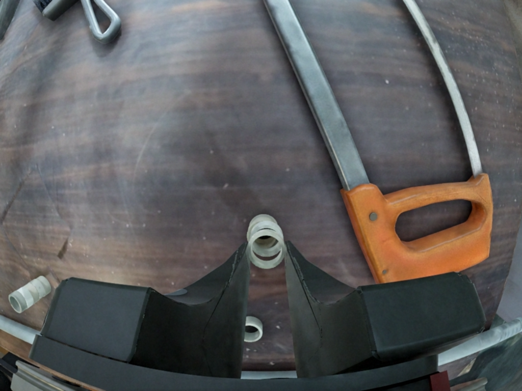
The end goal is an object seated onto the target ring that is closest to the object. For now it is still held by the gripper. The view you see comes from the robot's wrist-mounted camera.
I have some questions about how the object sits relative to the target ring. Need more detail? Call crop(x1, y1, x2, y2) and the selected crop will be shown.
crop(220, 200, 320, 300)
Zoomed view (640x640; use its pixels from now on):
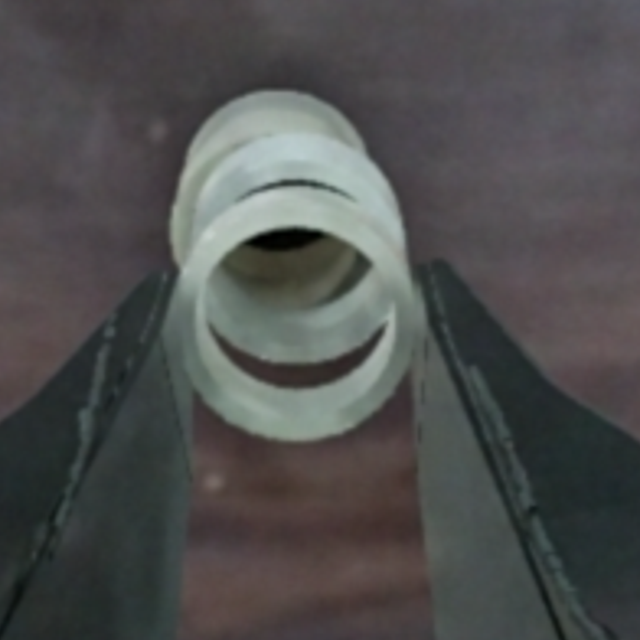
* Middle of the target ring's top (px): [296, 264]
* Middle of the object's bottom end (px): [297, 300]
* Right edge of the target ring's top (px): [407, 263]
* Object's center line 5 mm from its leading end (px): [296, 311]
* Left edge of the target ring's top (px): [186, 263]
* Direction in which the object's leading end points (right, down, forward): [0.04, -0.02, 1.00]
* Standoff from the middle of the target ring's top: 8.3 mm
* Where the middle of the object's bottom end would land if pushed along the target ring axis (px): [297, 269]
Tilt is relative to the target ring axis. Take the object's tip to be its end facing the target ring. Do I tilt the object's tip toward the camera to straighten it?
Yes.
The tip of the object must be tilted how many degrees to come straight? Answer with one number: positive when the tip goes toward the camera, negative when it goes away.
+9.0°
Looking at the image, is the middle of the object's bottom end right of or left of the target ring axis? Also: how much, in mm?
Right, 0.1 mm
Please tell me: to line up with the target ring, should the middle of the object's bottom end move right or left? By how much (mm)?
Left, 0.1 mm
